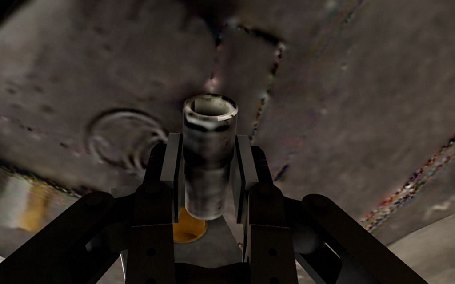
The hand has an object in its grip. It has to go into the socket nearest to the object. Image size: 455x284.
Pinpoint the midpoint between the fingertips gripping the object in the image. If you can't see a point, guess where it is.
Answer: x=207, y=158
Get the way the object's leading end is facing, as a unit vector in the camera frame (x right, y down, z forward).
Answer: [-0.07, 0.82, 0.56]
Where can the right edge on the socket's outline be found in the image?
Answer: x=205, y=223
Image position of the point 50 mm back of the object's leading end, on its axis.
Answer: x=209, y=122
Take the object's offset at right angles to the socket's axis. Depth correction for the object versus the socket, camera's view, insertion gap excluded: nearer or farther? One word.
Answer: nearer
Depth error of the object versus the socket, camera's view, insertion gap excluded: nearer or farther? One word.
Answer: farther
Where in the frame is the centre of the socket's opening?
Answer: x=183, y=223
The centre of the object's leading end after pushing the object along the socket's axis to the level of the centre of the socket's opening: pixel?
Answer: x=205, y=217
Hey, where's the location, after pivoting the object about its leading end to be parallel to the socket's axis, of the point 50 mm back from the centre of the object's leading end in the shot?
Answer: x=209, y=120
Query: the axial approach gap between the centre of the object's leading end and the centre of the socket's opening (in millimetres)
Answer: 7.7 mm
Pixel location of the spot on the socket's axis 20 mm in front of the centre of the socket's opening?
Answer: x=183, y=193
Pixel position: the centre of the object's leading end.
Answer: x=205, y=206
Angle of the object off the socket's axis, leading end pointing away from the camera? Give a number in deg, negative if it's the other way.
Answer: 1
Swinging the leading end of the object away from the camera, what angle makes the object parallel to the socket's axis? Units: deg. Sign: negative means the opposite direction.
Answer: -1
